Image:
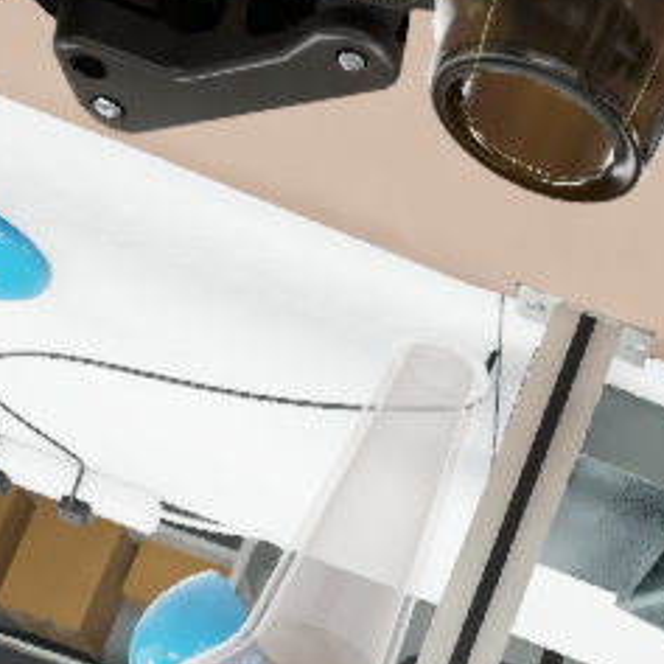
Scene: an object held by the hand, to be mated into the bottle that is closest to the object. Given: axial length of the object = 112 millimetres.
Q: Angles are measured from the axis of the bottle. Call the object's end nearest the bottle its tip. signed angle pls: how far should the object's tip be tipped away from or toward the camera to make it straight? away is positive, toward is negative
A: -14°

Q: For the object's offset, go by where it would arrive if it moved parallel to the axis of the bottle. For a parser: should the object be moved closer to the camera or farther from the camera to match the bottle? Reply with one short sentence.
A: It should be moved closer to the camera.

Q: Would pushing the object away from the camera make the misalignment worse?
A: Yes
